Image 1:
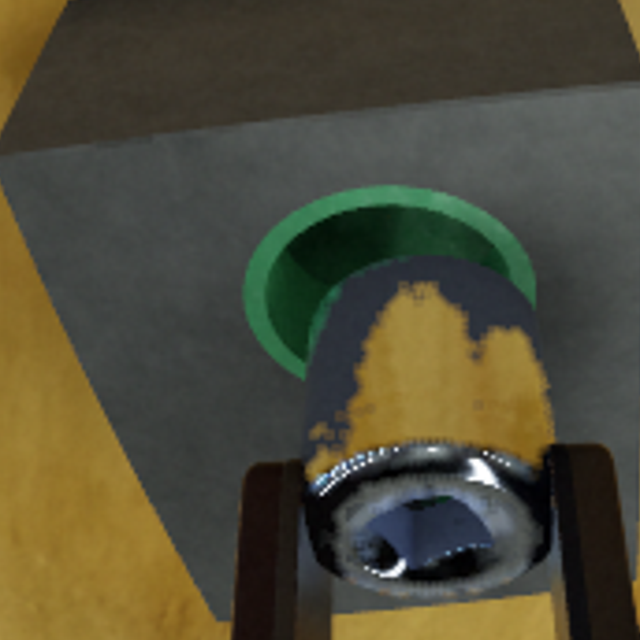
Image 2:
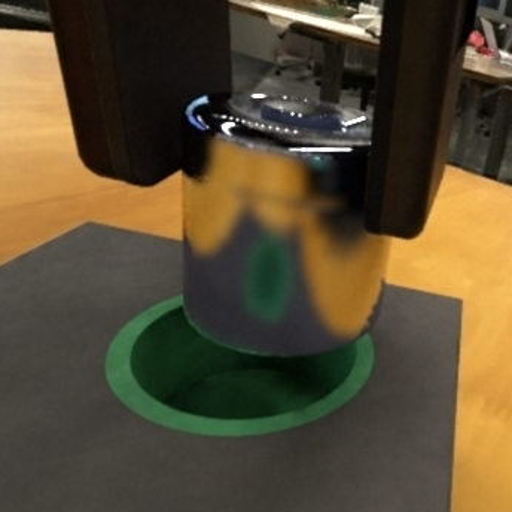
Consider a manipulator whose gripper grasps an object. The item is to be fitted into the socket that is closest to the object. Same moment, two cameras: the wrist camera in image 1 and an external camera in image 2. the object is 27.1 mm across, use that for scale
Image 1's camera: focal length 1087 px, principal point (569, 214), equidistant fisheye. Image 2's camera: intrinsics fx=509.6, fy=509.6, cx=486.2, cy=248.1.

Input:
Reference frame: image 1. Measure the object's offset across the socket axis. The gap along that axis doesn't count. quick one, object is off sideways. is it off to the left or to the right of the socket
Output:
to the right
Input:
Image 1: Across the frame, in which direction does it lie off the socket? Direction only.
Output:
right
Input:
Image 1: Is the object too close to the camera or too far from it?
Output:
Too close
